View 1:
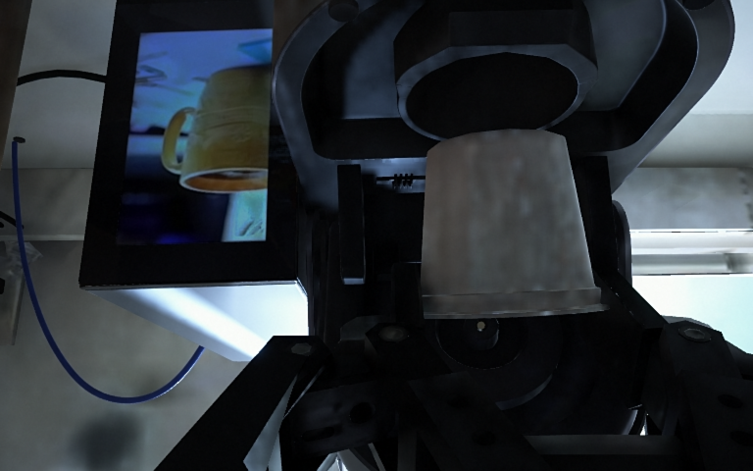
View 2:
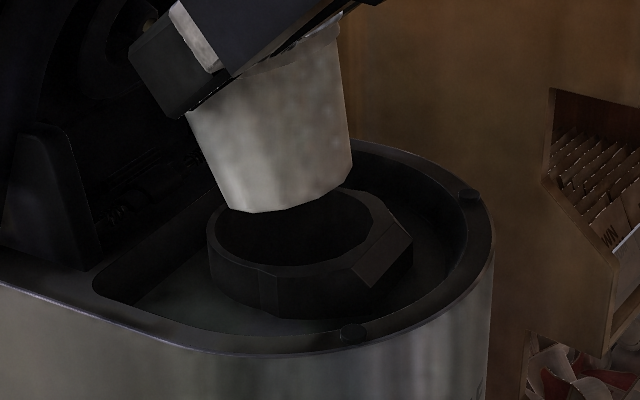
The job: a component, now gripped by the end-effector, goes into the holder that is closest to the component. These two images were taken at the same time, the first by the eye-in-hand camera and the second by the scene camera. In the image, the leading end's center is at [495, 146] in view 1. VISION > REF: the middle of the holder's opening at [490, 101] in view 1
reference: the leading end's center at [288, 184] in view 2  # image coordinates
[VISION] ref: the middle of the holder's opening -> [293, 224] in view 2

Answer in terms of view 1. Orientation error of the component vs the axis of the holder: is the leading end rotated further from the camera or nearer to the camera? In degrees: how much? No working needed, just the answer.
13° nearer
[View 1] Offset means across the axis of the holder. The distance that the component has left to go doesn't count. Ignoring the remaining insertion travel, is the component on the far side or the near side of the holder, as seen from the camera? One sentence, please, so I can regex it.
It is on the far side.
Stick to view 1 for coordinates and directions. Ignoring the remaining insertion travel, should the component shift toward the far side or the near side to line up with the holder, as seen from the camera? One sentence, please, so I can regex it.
It should shift toward the near side.
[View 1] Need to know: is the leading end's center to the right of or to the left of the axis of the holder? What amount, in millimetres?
0.2 mm right
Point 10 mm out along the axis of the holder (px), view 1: [493, 133]
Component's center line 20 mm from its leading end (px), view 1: [500, 219]
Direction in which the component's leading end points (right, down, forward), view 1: [-0.05, -0.99, 0.09]
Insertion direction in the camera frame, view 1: [-0.03, -0.95, 0.32]
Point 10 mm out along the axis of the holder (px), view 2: [292, 194]
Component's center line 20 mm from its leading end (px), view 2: [269, 118]
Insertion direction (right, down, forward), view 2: [0.03, 0.87, 0.50]
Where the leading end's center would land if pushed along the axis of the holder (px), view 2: [290, 224]
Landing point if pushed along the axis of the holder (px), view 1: [491, 102]
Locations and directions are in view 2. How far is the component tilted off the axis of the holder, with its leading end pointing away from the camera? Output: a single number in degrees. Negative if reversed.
-7
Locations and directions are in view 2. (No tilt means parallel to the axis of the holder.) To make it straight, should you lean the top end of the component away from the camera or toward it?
toward
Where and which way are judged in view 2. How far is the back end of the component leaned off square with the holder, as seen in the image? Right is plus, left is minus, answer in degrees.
-12°
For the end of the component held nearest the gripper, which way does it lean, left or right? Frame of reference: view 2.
left
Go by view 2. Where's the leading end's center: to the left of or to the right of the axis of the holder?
Left
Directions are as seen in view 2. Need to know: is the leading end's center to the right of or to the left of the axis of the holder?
Left
